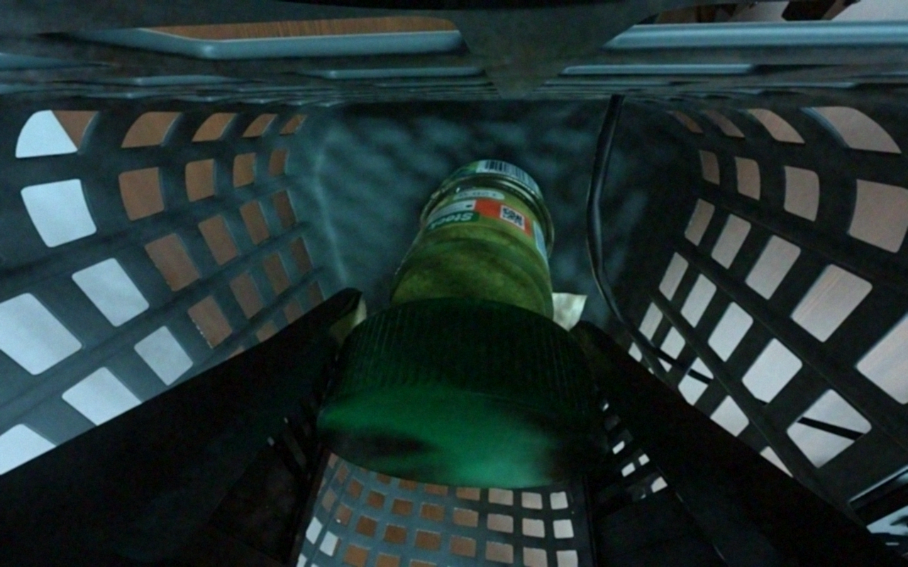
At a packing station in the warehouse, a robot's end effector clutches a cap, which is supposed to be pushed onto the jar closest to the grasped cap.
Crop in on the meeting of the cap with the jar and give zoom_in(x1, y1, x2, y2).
zoom_in(290, 117, 740, 567)
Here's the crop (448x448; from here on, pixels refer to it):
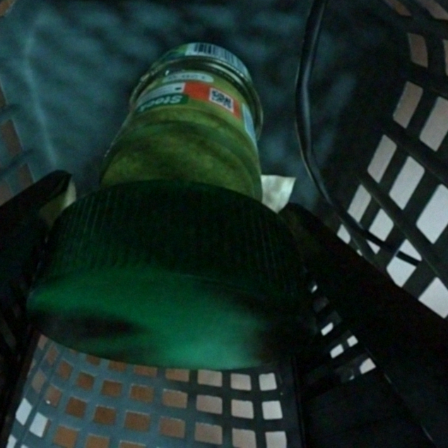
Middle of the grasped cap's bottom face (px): (171, 257)
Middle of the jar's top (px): (173, 215)
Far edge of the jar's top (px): (165, 264)
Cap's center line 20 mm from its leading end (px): (167, 337)
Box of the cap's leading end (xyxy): [51, 179, 296, 303]
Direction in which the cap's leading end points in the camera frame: [0.07, -0.71, 0.70]
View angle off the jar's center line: 45°
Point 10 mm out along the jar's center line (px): (170, 236)
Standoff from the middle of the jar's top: 26.2 mm
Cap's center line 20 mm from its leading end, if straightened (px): (159, 330)
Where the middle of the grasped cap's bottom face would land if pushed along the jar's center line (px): (180, 197)
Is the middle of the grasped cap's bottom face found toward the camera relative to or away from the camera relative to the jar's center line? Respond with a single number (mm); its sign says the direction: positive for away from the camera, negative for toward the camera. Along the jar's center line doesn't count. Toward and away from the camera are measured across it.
-9.6
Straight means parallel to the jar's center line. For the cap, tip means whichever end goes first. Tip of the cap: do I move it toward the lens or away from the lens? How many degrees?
Away from the lens, 10°
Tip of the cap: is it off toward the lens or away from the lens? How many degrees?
Toward the lens, 10°
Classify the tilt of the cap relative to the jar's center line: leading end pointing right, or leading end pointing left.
Left
